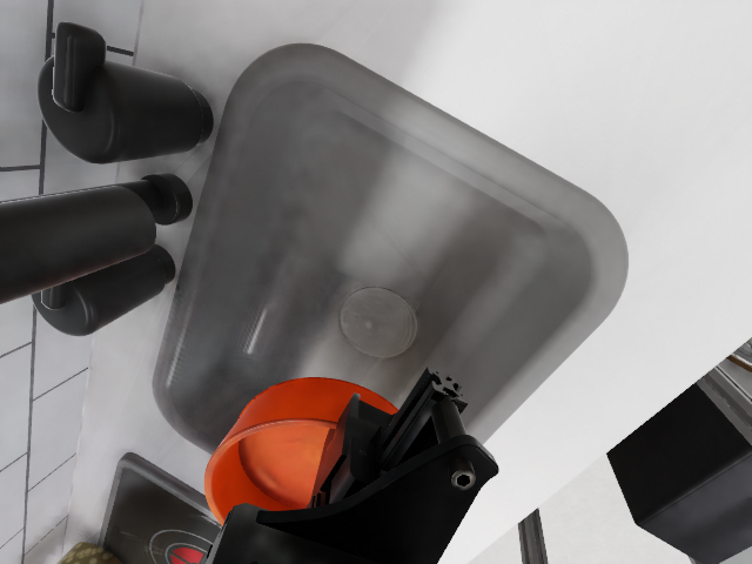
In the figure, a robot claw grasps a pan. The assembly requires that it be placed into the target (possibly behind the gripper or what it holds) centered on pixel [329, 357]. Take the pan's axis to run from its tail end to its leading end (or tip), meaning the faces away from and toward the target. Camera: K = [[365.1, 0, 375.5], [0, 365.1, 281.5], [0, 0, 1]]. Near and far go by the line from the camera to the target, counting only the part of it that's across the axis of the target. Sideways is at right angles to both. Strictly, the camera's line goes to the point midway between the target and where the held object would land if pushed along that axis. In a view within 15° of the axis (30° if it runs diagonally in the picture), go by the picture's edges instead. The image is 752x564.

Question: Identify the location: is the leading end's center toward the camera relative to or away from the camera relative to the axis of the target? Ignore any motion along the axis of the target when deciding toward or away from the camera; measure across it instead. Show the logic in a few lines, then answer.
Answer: Leading end at [322, 451], target at [329, 357]
Gap along the axis ≈ 25.4 mm
Pushed straight in, it lands at [340, 414]
Its miss has a component of 44.2 px away from the camera
Scale that way ≈ 1.47 px/mm
Offset = 44.2 / 1.47 = 30.1 mm
Final answer: away

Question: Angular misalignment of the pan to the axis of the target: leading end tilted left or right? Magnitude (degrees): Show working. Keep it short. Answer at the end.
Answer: Leading end at [322, 451]
10 mm back along its center line: [319, 469]
If it were straight, that would be at [314, 468]
The difference has a component of 4.8 px right
At about 2.23 px/mm, that's 4.8 / 2.23 = 2.2 mm
Its tail end leans asin(2.2 / 10) = 13° that way, so its leading end points left
Final answer: 13 degrees left

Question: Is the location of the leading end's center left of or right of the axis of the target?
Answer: right
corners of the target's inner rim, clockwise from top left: [258, 42], [636, 256], [370, 543], [154, 414]
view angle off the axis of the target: 40 degrees
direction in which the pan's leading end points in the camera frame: [0.02, -0.41, 0.91]
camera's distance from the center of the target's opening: 18.9 cm
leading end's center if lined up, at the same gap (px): [308, 389]
